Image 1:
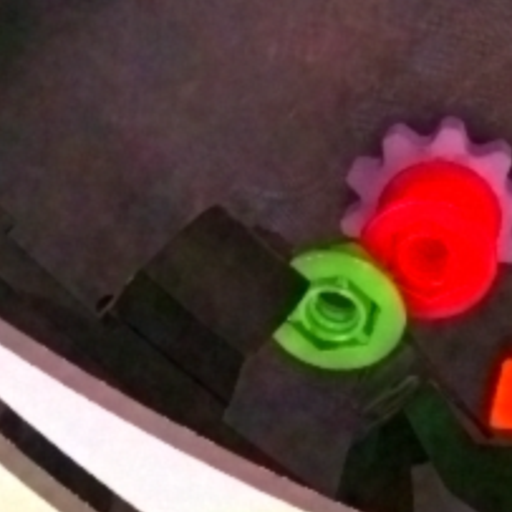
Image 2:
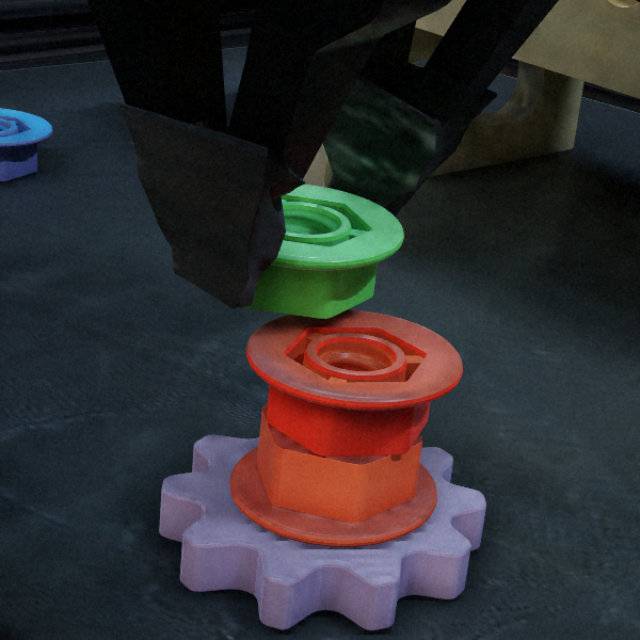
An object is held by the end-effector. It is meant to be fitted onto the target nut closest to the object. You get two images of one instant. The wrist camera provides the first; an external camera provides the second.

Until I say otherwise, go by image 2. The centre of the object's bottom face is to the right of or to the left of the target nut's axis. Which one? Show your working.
Leading end at (296, 285), target nut at (356, 350)
Gap along the axis ≈ 2.5 mm
Pushed straight on, it lands at (294, 298)
Its miss has a component of 66.8 px left
Scale that way ≈ 6.04 px/mm
Offset = 66.8 / 6.04 = 11.1 mm
Answer: left

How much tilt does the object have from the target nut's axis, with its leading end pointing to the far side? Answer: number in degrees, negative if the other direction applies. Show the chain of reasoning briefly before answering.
If it were straight, the object would be seen about 68° from end-on
It's seen about 65° from end-on
Its back end leans 68 - 65 = 3° to the near side, so its leading end points to the far side
Answer: 3

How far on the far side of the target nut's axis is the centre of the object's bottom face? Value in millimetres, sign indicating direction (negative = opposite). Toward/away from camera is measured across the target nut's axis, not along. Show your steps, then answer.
Image 2: leading end at (296, 285), target nut at (356, 350)
Image 1: leading end at (341, 286), target nut at (425, 262)
Let g be the gap along the axis, d the offset away from image 2's camera, and s the offset to the right in image 2
s ≈ -11.1 mm
In image 2 it looks 10.0 mm out along the axis: 0.91 g + 0.42 d + 0.01 s = 10.0
In image 1 it looks -19.0 mm across the axis (right is positive): -1.0 d + 0.02 s = -19.0
Solving: g = 2.4 mm, d = 18.8 mm
Answer: 18.8
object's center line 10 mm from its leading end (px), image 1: (333, 308)
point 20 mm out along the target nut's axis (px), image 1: (414, 309)
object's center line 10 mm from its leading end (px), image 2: (301, 232)
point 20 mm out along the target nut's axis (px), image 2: (369, 234)
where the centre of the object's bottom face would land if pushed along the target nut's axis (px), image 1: (343, 280)

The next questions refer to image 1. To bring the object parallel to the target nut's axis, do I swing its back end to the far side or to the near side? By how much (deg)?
far side, 1°
